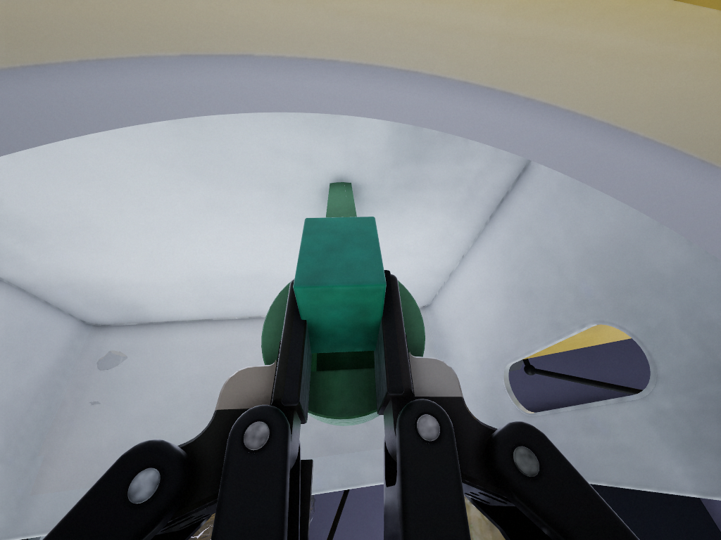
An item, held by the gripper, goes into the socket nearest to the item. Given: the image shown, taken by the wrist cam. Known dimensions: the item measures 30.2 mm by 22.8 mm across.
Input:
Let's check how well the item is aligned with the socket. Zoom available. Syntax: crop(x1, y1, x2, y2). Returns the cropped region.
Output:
crop(210, 230, 400, 420)
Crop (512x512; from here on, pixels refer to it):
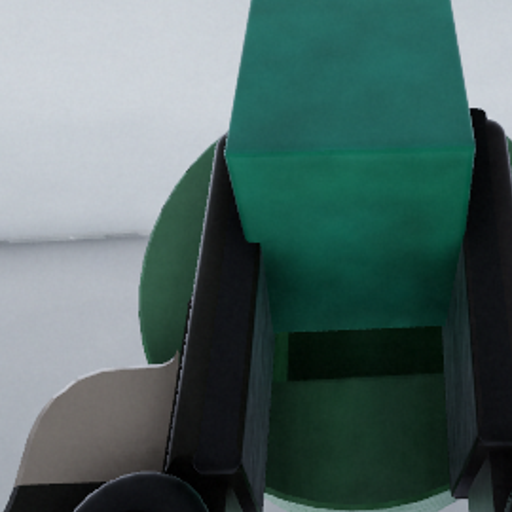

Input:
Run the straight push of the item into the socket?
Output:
Not yet. Swing the item's back end 12 deg towards the camera, pivoting on its leading end. Then push it straight in.

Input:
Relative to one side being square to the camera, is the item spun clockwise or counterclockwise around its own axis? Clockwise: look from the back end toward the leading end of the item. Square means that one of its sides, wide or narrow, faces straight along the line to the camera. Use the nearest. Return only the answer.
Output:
Clockwise

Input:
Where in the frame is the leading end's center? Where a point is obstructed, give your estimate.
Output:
x=360, y=229

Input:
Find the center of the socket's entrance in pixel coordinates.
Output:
x=361, y=260

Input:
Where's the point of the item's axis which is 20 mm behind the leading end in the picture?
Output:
x=355, y=127

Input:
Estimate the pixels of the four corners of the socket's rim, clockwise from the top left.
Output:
x=278, y=165, x=438, y=158, x=459, y=371, x=268, y=382

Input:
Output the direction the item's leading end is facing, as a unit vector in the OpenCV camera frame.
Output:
[-0.01, 0.72, 0.70]

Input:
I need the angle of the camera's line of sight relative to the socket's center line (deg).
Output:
22

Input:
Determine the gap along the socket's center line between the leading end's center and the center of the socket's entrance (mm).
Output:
9

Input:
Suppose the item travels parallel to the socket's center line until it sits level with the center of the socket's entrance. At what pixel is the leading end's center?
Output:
x=362, y=255
